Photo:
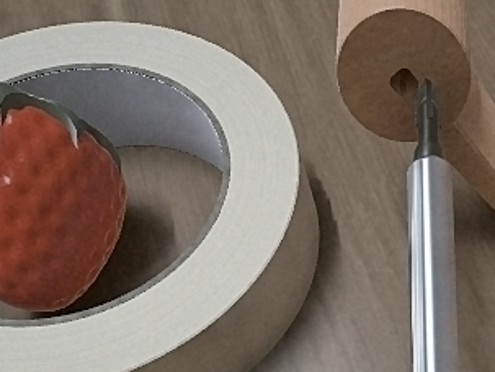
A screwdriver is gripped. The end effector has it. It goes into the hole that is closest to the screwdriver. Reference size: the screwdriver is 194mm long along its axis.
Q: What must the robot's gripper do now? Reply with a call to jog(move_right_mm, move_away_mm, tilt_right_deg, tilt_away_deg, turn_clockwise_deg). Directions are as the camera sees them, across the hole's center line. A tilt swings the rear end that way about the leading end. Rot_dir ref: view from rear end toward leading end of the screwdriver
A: jog(-4.6, 4.8, -1, -10, 0)
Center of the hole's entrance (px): [404, 83]
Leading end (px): [427, 81]
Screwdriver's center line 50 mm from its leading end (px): [433, 325]
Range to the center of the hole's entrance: 13.6 cm
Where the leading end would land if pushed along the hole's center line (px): [426, 59]
